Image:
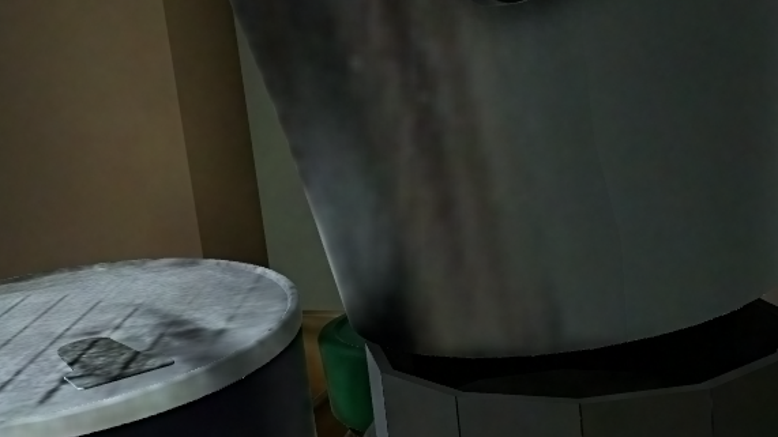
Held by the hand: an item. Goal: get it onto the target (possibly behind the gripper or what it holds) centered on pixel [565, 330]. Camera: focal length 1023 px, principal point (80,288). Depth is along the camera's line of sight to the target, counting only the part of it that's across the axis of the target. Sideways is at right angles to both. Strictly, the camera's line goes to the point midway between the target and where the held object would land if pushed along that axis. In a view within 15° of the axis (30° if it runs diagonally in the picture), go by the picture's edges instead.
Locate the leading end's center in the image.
(551,282)

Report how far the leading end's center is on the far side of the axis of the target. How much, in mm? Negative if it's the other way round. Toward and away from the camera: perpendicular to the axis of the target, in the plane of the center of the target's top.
8

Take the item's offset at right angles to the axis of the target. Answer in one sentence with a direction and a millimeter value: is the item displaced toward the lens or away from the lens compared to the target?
It is displaced 8 mm away from the lens.

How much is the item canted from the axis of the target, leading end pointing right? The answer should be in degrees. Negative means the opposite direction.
5

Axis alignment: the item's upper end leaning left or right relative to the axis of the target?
left

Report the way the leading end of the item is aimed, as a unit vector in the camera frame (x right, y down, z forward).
[0.26, 0.94, 0.21]

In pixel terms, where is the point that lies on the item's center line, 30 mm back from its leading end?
(507,32)

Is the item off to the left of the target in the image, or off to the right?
It's off to the left.

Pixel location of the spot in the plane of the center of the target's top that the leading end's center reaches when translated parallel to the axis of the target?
(553,309)
